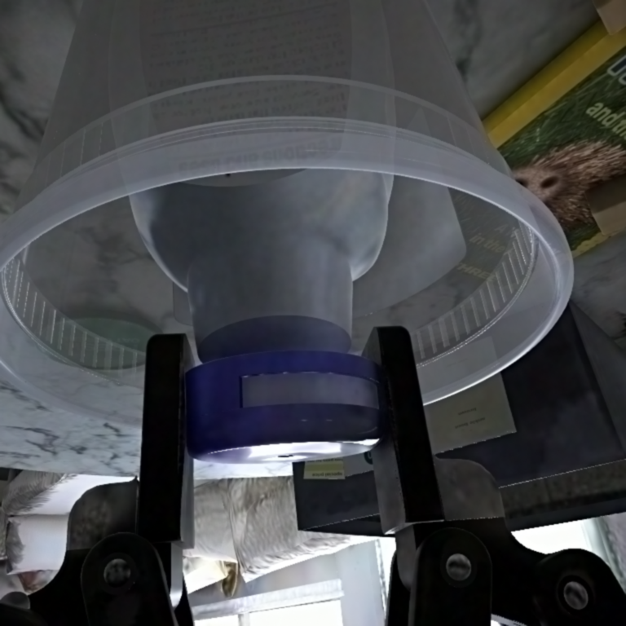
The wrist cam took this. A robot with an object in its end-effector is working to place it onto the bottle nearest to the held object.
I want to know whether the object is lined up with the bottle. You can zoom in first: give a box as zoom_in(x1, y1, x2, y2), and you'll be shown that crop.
zoom_in(130, 210, 440, 520)
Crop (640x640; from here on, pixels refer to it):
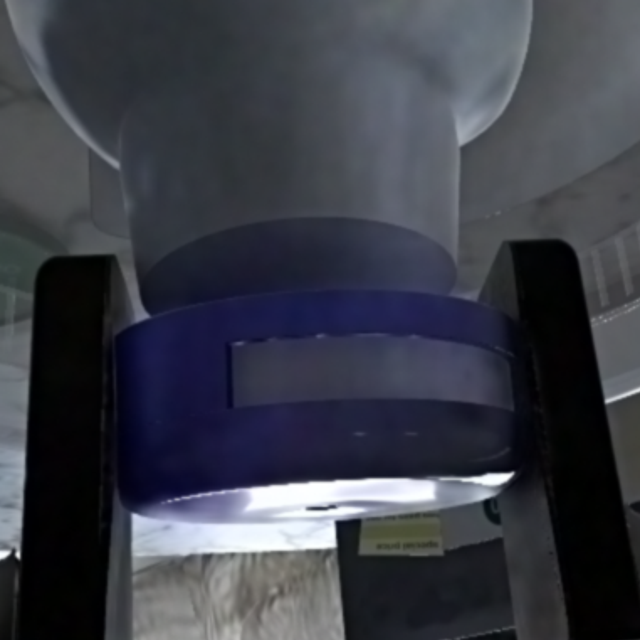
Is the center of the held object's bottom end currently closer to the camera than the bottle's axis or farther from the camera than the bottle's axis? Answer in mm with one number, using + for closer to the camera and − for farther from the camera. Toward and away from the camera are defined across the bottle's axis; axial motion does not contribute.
-5
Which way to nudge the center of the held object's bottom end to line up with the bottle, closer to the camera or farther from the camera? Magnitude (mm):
5 mm closer
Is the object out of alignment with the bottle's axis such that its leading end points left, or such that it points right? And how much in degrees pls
2° right
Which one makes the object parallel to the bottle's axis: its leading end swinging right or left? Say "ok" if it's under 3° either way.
ok
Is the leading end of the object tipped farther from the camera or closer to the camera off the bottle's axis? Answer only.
closer
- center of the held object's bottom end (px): (314, 345)
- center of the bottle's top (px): (300, 291)
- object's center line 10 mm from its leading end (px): (319, 447)
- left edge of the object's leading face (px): (108, 356)
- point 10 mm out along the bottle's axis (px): (307, 390)
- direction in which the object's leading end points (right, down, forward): [-0.06, -0.94, 0.33]
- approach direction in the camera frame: [-0.10, -0.88, 0.47]
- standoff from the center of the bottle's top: 4 mm
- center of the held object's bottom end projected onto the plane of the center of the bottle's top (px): (311, 311)
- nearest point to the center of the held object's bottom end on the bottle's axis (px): (302, 326)
